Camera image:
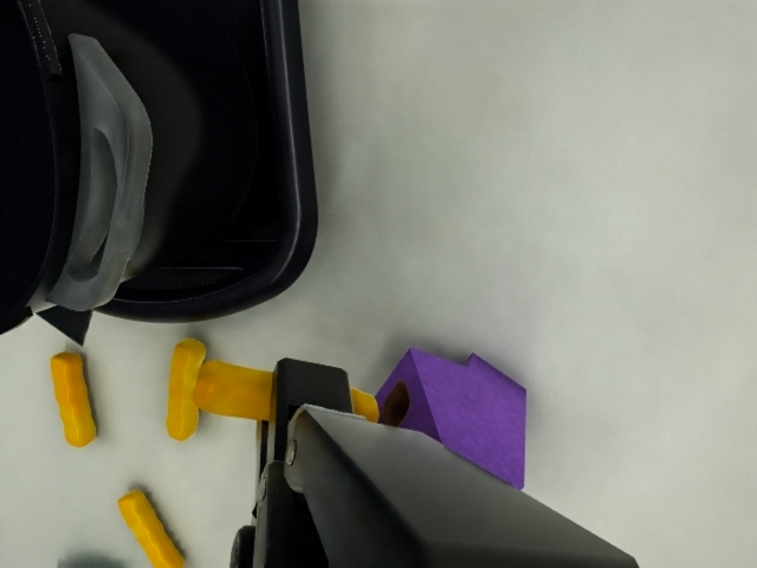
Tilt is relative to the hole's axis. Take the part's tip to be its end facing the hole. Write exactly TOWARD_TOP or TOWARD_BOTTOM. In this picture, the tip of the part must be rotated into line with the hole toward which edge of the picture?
TOWARD_BOTTOM

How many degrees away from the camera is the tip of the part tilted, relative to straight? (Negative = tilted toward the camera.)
-5°

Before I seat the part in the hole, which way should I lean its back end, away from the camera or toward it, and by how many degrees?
Toward the camera, by 5 degrees.

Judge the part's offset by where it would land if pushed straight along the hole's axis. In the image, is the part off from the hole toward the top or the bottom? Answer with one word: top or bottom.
bottom

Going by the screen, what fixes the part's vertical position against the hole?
Bring it higher

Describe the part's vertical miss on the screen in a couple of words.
Too far down

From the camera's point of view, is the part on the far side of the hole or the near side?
The near side

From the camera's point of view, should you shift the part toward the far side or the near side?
The far side

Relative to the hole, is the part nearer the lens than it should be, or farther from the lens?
Nearer
